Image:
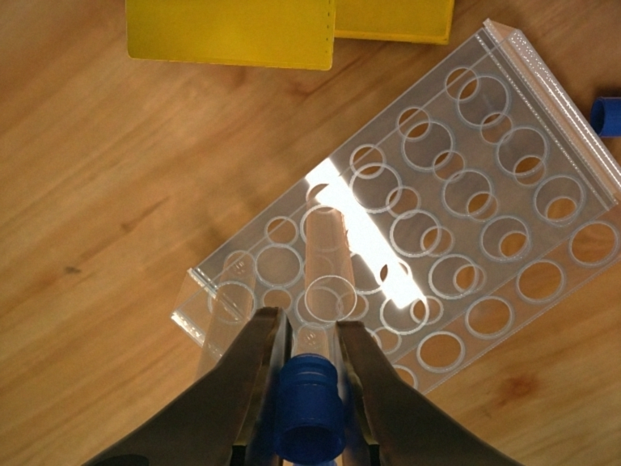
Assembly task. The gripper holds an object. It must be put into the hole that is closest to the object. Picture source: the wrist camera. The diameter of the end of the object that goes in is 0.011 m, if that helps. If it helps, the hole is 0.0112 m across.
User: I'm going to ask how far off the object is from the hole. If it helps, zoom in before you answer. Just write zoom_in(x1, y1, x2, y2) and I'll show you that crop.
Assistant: zoom_in(180, 206, 440, 466)
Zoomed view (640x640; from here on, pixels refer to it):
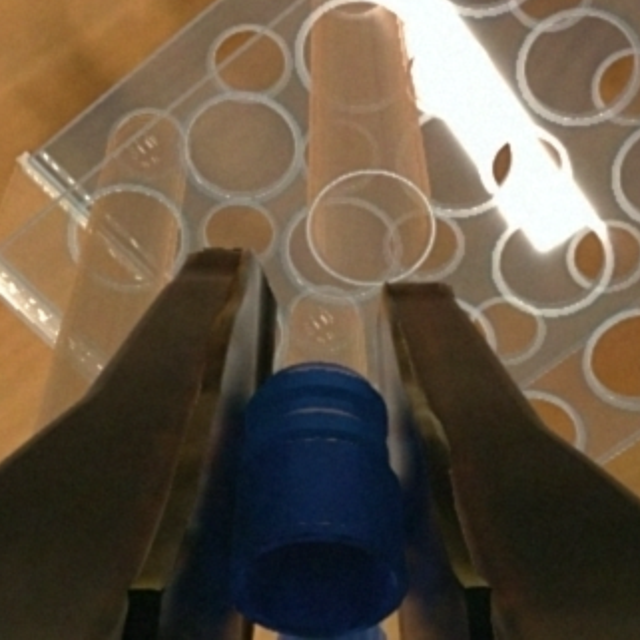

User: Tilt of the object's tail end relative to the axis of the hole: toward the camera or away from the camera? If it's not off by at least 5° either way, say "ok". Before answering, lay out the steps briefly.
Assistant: Leading end at [316, 400]
10 mm back along its center line: [316, 508]
If it were straight, that would be at [315, 478]
The difference has a component of 34.1 px away from the camera
At about 11.39 px/mm, that's 34.1 / 11.39 = 3.0 mm
Its tail end leans asin(3.0 / 10) = 17° that way, so its leading end points toward the camera
Answer: away

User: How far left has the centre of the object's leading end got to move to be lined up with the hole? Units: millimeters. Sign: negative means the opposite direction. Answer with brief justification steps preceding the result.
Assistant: Leading end at [316, 400], hole at [370, 228]
Gap along the axis ≈ 28.3 mm
Pushed straight in, it lands at [319, 229]
Its miss has a component of 51.7 px left
Scale that way ≈ 10.7 px/mm
Offset = 51.7 / 10.7 = 4.8 mm
Answer: -4.8

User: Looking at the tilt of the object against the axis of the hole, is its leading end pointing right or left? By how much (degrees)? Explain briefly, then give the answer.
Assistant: Leading end at [316, 400]
10 mm back along its center line: [316, 508]
If it were straight, that would be at [315, 478]
The difference has a component of 0.2 px right
At about 13.72 px/mm, that's 0.2 / 13.72 = 0.0 mm
Its tail end leans asin(0.0 / 10) = 0° that way
Answer: 0°

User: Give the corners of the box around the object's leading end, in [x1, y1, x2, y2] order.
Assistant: [246, 354, 386, 444]

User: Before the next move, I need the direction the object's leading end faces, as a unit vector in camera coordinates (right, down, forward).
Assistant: [0.00, -0.64, 0.77]

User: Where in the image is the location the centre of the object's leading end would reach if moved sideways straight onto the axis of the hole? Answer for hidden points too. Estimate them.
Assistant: [378, 398]

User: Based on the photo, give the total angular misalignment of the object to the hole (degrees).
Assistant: 17°
